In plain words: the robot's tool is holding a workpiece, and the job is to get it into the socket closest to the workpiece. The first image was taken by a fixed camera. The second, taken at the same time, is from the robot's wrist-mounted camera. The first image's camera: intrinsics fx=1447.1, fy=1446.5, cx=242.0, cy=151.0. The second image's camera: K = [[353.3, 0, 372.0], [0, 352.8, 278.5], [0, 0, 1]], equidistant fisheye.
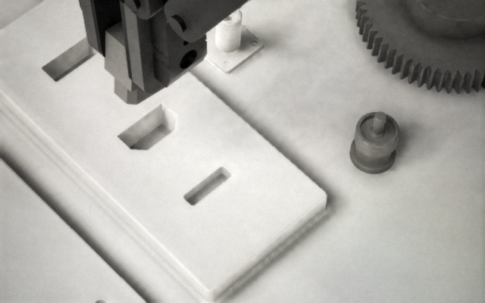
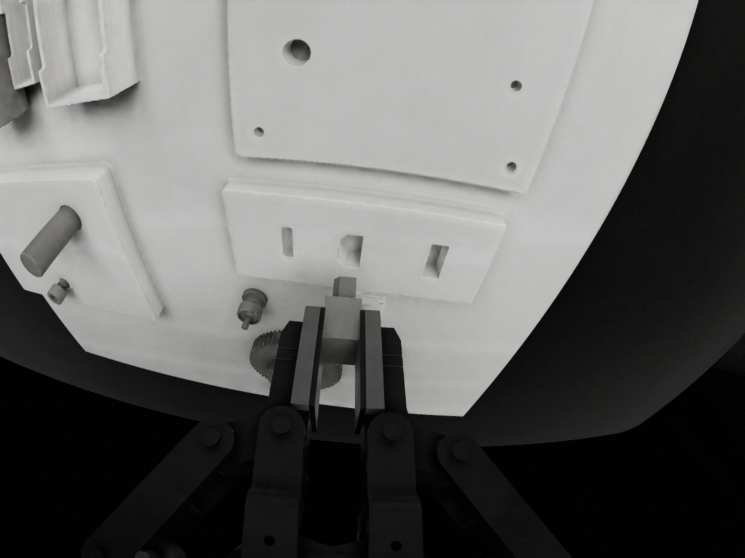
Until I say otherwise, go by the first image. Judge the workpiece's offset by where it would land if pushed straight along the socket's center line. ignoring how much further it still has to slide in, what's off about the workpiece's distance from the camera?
it's too close
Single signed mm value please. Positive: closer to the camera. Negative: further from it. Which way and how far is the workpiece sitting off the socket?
1
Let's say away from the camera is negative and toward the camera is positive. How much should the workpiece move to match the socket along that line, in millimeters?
-1 mm
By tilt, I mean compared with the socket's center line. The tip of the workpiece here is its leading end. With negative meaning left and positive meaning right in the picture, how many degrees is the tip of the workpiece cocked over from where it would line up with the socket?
-3°
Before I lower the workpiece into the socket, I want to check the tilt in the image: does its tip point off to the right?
No
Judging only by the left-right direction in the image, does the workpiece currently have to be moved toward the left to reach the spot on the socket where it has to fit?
No
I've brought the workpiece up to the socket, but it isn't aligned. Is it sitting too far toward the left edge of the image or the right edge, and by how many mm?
The left edge, 2 mm
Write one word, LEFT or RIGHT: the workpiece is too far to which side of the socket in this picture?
LEFT
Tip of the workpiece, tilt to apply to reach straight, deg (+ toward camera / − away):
-7°
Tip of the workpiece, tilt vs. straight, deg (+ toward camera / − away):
7°
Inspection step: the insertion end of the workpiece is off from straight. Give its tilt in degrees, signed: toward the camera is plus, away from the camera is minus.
7°
